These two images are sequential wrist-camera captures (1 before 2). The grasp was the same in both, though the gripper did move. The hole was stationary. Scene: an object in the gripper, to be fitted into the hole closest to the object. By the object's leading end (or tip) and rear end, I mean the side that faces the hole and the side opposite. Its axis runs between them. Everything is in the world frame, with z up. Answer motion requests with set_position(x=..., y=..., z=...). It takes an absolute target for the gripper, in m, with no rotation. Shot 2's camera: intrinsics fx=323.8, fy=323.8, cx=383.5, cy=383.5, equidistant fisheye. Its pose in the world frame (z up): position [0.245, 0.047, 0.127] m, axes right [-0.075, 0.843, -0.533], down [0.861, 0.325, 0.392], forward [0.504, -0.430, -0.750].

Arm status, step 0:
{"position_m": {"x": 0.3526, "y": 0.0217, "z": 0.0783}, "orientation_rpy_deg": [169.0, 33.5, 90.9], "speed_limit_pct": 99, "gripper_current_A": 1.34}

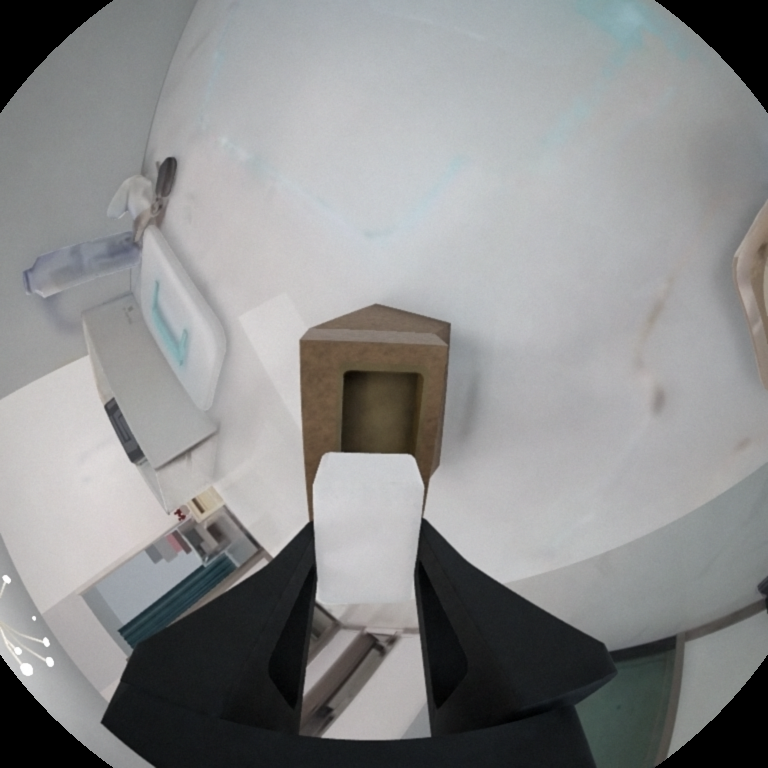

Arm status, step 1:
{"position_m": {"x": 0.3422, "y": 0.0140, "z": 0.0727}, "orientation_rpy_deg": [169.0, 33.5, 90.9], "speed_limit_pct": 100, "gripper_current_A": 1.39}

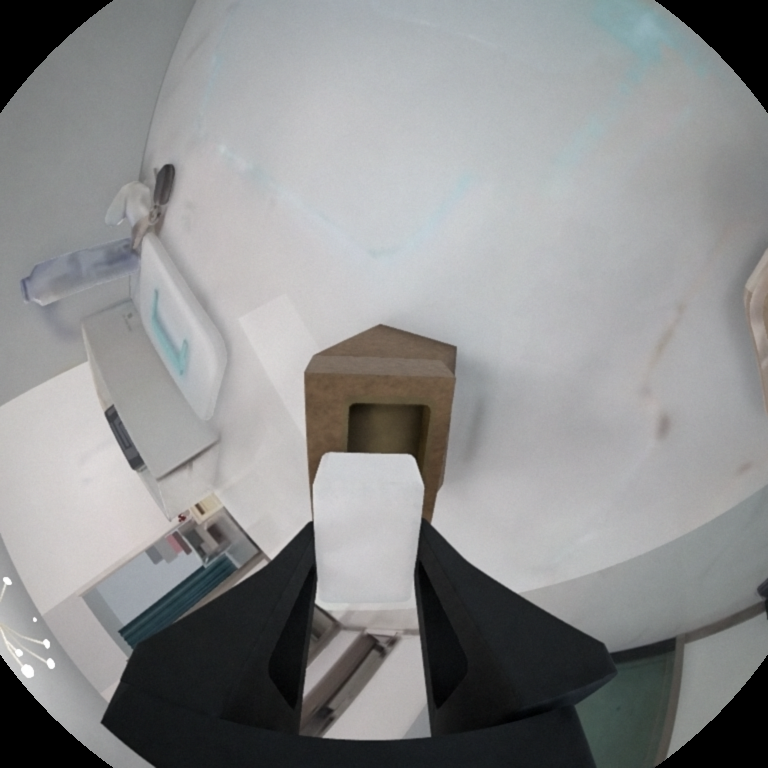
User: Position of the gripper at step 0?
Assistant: {"x": 0.3526, "y": 0.0217, "z": 0.0783}
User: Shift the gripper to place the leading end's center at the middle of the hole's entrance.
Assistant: set_position(x=0.3428, y=0.0031, z=0.0414)
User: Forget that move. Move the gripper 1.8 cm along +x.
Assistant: set_position(x=0.3602, y=0.0140, z=0.0727)
